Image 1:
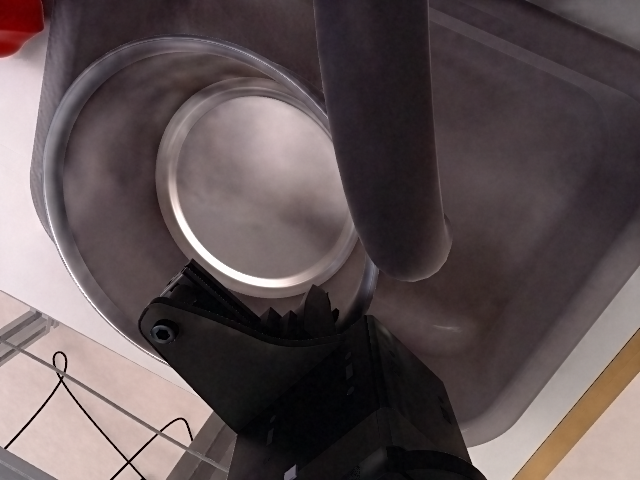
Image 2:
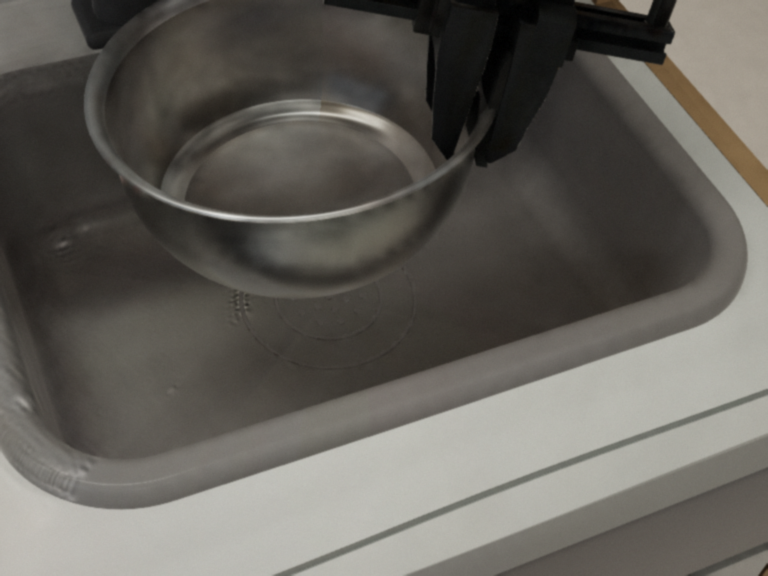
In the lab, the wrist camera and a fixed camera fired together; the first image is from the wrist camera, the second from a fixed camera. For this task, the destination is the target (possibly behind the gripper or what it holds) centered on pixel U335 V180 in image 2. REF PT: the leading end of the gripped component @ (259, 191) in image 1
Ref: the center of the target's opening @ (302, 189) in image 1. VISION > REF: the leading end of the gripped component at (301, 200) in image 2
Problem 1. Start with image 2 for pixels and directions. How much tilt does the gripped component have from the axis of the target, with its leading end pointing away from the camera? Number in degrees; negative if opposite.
-1
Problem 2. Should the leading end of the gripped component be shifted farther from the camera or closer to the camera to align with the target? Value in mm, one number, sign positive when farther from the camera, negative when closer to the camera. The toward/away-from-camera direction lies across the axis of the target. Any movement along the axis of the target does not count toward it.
+13.0
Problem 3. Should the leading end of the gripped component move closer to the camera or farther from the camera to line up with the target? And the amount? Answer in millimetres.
Farther, 13.0 mm
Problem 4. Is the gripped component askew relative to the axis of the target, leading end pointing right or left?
Right
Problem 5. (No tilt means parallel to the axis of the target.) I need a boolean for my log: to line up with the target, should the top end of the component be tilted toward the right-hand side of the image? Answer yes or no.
yes
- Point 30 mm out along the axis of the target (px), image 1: (276, 212)
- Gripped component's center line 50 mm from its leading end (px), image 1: (196, 227)
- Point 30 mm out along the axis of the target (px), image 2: (338, 112)
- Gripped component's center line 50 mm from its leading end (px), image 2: (293, 77)
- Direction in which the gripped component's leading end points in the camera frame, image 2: [-0.01, 0.65, 0.76]
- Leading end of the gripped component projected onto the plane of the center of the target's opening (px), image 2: (301, 208)
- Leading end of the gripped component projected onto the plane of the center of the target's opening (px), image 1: (262, 189)
